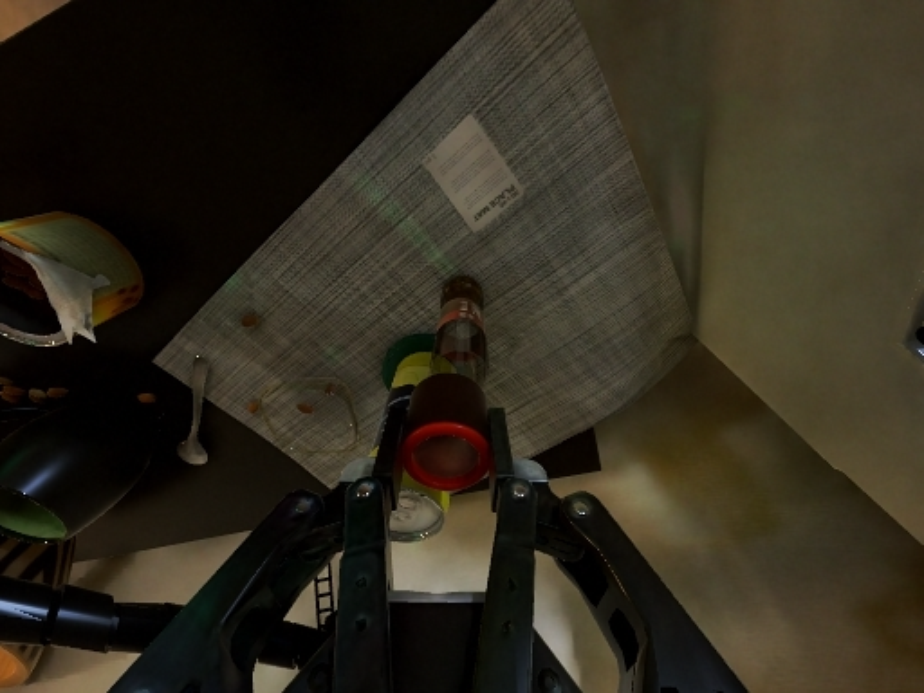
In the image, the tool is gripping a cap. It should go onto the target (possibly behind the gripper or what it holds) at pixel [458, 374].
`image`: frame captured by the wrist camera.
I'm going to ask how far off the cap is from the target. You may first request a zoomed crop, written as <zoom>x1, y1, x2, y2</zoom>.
<zoom>350, 310, 570, 530</zoom>
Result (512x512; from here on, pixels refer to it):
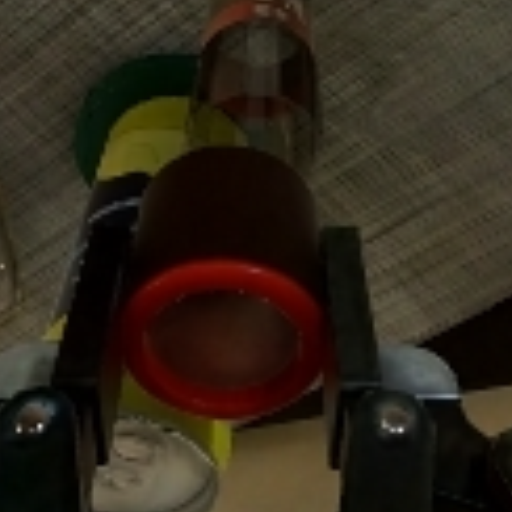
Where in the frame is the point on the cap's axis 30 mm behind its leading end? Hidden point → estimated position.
(221, 322)
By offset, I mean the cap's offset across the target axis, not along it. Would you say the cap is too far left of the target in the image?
Yes
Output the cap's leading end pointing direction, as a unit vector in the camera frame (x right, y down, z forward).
[0.01, -0.48, 0.88]
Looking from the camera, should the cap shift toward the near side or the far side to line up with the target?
Near side
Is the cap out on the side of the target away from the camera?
Yes
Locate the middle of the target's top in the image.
(252, 148)
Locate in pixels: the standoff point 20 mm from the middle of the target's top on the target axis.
(248, 203)
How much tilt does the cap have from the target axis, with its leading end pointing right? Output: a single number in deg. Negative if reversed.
-1
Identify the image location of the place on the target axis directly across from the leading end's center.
(248, 208)
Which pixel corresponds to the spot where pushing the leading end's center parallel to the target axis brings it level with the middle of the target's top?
(234, 158)
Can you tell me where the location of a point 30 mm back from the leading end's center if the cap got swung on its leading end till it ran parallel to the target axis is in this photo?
(218, 329)
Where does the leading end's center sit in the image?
(228, 219)
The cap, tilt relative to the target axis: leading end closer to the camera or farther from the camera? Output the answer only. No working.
farther
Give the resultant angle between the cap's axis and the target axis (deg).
4°
